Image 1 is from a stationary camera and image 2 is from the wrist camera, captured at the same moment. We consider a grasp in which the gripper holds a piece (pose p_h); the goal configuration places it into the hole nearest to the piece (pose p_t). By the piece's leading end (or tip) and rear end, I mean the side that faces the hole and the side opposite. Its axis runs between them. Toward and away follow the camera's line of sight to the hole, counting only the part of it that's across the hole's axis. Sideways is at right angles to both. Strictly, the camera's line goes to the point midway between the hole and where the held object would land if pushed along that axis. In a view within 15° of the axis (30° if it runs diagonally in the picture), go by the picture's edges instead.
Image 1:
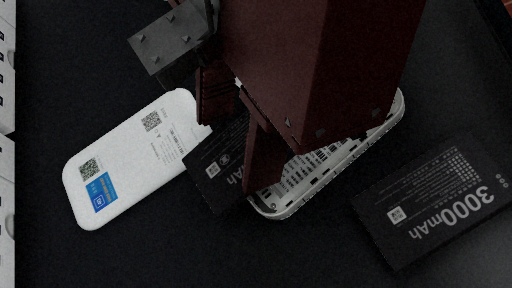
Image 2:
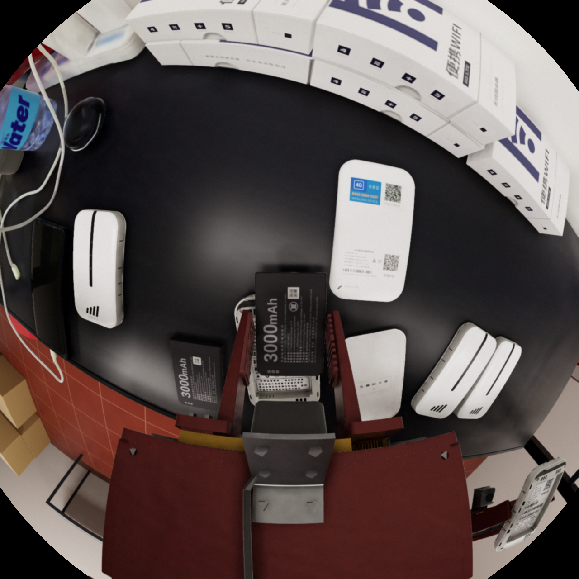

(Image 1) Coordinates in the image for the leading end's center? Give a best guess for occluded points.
(250, 149)
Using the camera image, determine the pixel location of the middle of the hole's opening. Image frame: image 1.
(306, 127)
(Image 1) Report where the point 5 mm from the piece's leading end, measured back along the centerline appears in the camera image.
(246, 146)
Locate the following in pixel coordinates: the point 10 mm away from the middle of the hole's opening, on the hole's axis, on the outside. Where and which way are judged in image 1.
(301, 119)
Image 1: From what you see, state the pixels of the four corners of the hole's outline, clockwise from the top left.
(233, 144), (330, 61), (384, 109), (280, 199)
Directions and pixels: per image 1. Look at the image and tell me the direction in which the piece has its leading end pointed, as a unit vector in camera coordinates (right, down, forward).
[0.46, 0.36, 0.81]
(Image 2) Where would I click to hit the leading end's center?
(290, 325)
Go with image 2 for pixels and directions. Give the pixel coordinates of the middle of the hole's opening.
(280, 361)
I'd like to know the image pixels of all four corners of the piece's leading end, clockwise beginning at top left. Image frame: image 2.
(255, 271), (325, 272), (321, 372), (258, 371)
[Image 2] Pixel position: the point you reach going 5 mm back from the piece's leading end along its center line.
(290, 327)
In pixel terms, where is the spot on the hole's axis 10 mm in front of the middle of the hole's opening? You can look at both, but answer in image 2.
(279, 368)
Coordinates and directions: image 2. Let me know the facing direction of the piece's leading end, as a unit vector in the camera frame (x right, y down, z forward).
[0.00, -0.12, 0.99]
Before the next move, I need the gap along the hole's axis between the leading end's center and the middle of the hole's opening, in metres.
0.006
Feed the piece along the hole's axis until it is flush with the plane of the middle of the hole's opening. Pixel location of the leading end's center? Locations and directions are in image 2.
(290, 322)
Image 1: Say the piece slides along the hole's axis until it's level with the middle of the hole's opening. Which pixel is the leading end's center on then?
(253, 153)
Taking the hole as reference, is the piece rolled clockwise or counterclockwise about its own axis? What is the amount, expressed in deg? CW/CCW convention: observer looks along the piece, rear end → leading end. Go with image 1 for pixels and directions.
5 degrees clockwise
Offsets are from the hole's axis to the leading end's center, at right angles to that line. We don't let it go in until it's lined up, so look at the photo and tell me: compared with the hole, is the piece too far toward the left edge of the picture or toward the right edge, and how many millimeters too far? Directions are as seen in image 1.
Toward the left edge, 34 mm
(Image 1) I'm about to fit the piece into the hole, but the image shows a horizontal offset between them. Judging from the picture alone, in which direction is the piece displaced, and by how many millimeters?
Left, 34 mm.
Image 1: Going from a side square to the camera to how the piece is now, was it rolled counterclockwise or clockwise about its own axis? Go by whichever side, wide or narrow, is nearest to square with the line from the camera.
clockwise
